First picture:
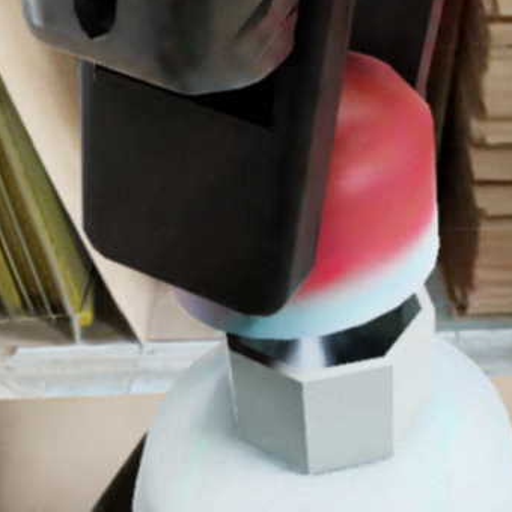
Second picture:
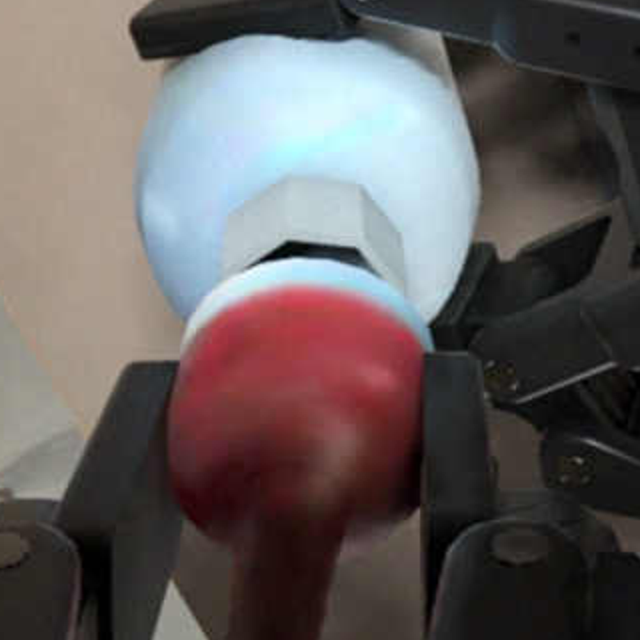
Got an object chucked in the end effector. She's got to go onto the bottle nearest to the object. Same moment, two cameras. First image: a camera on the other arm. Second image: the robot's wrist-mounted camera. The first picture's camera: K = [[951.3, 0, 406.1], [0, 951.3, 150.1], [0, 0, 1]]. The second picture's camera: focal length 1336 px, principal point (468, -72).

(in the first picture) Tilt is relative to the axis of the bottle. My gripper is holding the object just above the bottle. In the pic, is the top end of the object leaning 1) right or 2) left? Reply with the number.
2

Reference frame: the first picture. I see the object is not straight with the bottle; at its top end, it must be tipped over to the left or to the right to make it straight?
It must be tipped to the right.

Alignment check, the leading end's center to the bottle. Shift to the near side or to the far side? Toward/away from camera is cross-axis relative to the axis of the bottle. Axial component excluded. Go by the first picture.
Near side

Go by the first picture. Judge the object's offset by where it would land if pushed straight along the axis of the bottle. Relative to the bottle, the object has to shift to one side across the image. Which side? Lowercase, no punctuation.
right

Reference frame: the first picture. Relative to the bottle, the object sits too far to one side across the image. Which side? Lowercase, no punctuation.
left

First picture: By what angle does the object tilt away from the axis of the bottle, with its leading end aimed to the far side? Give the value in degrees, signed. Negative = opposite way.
-6
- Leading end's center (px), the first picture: (305, 252)
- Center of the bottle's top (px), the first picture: (324, 299)
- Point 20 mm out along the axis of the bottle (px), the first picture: (316, 158)
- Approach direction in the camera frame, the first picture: [-0.01, 0.83, 0.56]
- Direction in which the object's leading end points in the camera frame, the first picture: [0.04, 0.88, 0.47]
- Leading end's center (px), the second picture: (308, 362)
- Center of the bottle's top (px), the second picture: (308, 318)
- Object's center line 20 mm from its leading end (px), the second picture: (294, 483)
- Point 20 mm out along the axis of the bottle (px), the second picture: (309, 416)
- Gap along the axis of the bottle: 6.4 mm
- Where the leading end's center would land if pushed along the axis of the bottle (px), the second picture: (308, 333)
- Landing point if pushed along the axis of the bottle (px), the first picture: (308, 294)
